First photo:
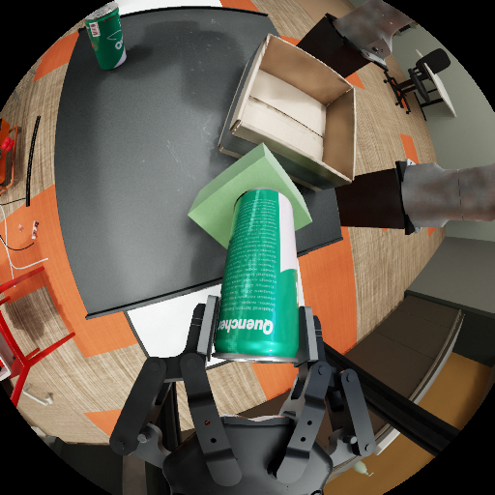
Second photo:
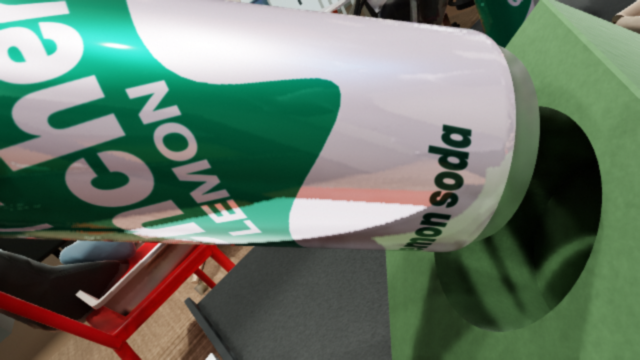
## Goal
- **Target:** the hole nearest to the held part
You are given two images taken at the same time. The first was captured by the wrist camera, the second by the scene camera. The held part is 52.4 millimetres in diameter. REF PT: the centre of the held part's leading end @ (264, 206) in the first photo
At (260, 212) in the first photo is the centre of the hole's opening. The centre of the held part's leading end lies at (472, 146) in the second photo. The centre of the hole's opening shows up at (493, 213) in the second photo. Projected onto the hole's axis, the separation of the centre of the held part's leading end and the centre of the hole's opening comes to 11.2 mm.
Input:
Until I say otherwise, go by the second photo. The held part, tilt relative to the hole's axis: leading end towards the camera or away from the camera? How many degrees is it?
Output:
0.3 degrees towards
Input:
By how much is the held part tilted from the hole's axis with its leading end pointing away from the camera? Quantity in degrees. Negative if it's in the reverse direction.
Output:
-0.3
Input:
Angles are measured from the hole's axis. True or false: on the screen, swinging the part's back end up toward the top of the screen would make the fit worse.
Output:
False
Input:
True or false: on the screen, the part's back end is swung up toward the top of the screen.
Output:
False
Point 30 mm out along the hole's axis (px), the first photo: (261, 230)
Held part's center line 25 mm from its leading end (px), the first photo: (263, 225)
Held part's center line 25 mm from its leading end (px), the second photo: (375, 139)
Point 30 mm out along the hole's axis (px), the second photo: (385, 184)
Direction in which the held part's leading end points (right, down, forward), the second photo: [0.99, 0.06, 0.12]
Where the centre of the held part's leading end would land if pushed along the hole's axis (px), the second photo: (510, 158)
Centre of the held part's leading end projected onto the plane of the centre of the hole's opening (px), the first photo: (263, 200)
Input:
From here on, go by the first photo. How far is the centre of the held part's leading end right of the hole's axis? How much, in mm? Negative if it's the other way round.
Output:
3.7
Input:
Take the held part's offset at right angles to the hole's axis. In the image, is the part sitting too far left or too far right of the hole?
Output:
Right
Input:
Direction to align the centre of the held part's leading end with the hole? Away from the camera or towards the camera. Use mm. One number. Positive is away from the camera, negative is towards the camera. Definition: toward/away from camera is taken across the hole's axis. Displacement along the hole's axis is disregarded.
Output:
14.4
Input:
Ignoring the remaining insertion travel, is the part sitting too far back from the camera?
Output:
No.
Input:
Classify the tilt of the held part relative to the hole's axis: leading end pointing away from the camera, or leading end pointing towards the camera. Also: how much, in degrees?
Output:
11.1 degrees towards
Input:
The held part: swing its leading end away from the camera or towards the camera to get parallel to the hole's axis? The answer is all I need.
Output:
Away
